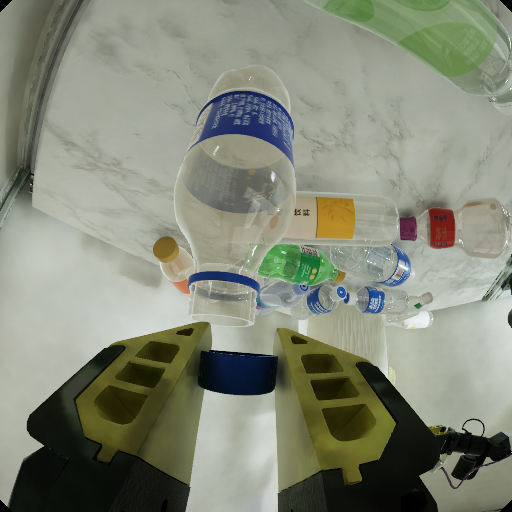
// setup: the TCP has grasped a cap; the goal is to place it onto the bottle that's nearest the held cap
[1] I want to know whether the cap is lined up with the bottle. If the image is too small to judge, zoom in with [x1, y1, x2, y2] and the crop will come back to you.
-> [170, 240, 340, 410]
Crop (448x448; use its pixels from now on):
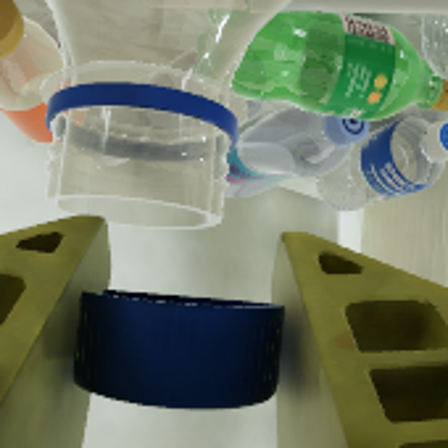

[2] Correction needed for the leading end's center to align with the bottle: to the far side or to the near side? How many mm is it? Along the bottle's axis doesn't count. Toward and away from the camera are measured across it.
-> Unclear from this view: somewhere between 6.0 mm to the near side and 4.0 mm to the far side. I'd look again from closer, or from another side.

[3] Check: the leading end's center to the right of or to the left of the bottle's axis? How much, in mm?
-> right, 7.3 mm

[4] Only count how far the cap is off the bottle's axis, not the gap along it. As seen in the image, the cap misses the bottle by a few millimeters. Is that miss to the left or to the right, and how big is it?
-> To the right, 7.3 mm

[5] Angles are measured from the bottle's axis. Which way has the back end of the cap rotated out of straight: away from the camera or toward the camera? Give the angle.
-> Away from the camera, 4.1°

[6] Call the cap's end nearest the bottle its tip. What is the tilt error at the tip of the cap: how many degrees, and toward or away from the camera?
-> 4.1° toward the camera
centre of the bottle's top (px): [132, 215]
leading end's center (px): [178, 298]
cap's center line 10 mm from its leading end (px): [173, 371]
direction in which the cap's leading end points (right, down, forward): [0.07, -0.93, 0.36]
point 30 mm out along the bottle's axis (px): [112, 427]

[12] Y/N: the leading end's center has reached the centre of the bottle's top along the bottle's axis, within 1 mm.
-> no
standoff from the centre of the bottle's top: 11.1 mm
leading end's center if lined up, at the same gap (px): [124, 293]
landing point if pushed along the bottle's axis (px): [185, 218]
